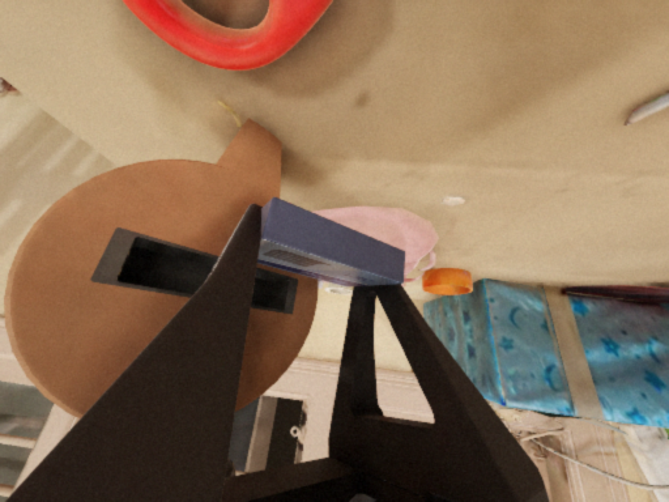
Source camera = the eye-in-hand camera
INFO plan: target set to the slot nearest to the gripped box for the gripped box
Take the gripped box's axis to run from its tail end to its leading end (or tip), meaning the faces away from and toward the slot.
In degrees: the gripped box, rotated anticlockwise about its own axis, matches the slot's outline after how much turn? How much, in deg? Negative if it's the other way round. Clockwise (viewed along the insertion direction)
+1
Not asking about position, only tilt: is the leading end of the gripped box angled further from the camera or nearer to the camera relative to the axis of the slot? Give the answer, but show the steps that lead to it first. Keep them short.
If it were straight, the gripped box would be seen about 37° from end-on
It's seen about 25° from end-on
Its tail end leans 37 - 25 = 12° nearer to the camera, so its leading end points further from the camera
So: further
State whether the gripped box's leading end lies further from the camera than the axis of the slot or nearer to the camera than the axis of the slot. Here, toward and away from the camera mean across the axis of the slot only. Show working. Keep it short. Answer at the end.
Leading end at (300, 260), slot at (223, 280)
Gap along the axis ≈ 6.8 mm
Pushed straight in, it lands at (291, 262)
Its miss has a component of 69.5 px further from the camera
Scale that way ≈ 2.25 px/mm
Offset = 69.5 / 2.25 = 30.9 mm
So: further
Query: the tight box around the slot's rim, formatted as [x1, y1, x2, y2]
[115, 236, 289, 310]
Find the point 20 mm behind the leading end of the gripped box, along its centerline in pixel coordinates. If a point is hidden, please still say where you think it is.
(322, 252)
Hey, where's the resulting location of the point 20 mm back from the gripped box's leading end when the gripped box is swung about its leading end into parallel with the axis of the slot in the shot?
(331, 252)
